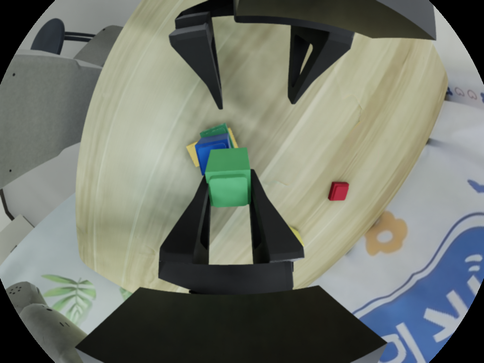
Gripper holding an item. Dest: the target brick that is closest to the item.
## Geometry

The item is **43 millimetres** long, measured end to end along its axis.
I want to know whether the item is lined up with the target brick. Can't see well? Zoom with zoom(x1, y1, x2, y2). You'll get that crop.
zoom(190, 130, 290, 230)
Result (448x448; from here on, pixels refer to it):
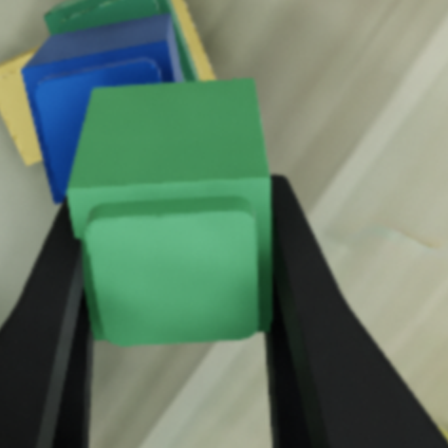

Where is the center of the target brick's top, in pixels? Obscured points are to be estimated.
(105, 131)

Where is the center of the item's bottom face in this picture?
(178, 151)

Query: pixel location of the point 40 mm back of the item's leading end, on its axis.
(175, 272)

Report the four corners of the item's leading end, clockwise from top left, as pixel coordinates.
(92, 86), (254, 76), (257, 212), (110, 220)

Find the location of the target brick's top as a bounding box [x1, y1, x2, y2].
[29, 58, 179, 200]

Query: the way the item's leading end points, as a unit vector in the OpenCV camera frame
[-0.04, -0.57, 0.82]

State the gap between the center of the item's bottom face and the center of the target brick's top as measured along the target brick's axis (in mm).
5 mm

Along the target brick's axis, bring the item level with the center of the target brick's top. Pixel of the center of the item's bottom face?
(178, 144)

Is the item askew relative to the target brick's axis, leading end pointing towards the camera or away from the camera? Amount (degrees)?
Towards, 10°

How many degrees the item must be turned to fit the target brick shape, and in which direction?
6° counterclockwise

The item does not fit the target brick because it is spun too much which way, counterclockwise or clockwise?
clockwise

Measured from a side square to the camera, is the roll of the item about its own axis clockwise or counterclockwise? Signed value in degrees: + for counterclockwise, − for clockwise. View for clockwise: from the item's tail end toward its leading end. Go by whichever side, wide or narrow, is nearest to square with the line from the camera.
6

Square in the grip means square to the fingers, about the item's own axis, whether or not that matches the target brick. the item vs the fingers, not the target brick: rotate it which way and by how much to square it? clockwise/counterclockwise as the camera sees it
clockwise, 4°
